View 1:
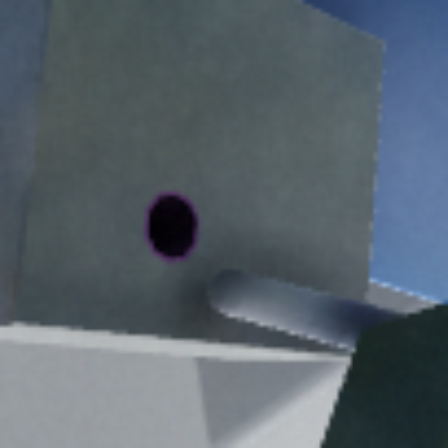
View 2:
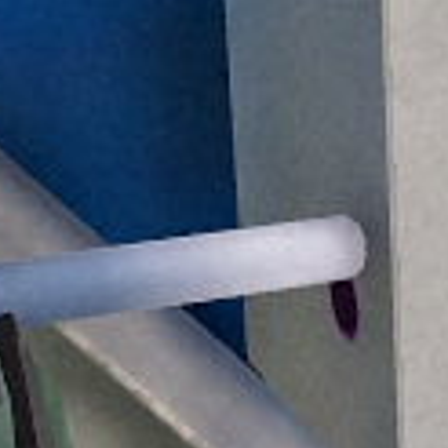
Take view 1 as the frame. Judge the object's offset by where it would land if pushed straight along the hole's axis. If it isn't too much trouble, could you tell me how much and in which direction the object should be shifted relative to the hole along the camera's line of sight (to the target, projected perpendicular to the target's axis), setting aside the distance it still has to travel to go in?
6.3 mm toward the camera
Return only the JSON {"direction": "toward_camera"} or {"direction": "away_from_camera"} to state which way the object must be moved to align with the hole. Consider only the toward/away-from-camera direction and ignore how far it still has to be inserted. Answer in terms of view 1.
{"direction": "toward_camera"}
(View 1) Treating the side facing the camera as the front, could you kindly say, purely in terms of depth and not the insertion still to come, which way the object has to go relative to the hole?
Toward the front
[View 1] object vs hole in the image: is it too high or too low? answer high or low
low
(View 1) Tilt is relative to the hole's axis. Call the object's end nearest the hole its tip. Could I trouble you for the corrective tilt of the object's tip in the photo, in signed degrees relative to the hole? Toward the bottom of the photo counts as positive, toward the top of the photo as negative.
+11°
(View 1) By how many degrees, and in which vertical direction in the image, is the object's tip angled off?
11° up
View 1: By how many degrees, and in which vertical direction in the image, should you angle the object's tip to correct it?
11° down
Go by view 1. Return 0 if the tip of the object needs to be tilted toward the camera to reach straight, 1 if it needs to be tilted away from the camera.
1
